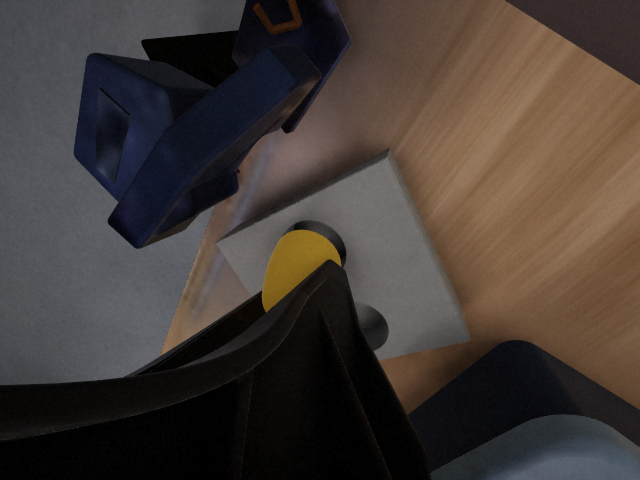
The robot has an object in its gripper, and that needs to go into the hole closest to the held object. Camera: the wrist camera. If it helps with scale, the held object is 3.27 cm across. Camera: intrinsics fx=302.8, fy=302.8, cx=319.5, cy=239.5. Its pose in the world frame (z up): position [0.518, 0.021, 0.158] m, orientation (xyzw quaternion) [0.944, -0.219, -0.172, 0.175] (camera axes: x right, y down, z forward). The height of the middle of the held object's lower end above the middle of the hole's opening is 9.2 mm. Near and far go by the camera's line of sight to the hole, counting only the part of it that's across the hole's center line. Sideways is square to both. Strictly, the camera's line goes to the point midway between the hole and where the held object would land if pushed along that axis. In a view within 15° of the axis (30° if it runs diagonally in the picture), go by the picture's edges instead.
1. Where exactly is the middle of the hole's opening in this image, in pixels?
(312, 252)

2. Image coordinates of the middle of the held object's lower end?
(307, 260)

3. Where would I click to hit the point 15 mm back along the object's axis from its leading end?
(296, 278)

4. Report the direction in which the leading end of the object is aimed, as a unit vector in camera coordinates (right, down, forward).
[0.29, -0.45, 0.84]

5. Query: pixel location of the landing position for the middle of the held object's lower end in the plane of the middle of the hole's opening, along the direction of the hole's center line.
(313, 251)

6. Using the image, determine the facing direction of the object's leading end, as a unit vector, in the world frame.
[0.07, 0.03, -1.00]

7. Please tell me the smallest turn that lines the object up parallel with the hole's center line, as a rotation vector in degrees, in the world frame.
[-2, 4, 0]

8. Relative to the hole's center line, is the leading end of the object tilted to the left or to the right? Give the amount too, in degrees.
1° right

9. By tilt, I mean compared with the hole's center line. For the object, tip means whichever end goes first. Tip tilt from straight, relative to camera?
4° toward the camera.

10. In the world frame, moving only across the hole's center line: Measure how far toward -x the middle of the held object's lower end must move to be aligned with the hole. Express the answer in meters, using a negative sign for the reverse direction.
0.0004
